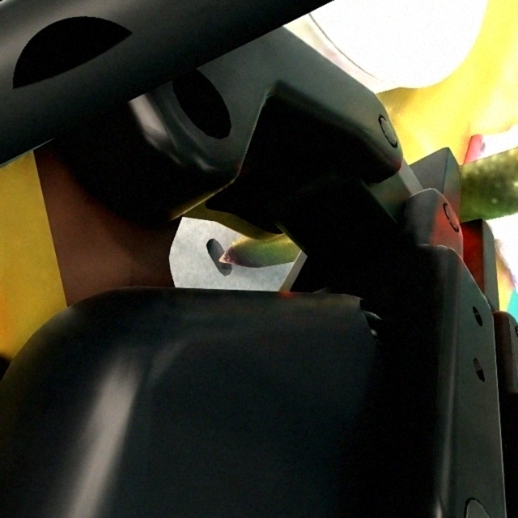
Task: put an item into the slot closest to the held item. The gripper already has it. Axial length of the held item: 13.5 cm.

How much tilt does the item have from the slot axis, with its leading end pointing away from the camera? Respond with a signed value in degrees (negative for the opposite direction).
3.6
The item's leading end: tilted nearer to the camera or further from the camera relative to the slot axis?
Further
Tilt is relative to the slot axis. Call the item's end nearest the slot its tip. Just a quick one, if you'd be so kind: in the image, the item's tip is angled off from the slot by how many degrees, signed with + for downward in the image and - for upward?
+8.5°
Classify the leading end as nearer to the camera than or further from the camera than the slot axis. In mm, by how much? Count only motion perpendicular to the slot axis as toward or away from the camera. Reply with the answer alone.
3.2 mm nearer
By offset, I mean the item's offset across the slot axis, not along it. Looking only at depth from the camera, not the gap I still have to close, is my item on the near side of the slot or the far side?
It's on the near side.
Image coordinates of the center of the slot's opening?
[219, 257]
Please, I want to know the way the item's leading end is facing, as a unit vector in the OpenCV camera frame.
[-0.58, 0.14, 0.80]
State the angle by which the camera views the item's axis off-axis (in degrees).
32.6
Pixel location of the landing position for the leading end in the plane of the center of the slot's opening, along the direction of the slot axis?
[213, 260]
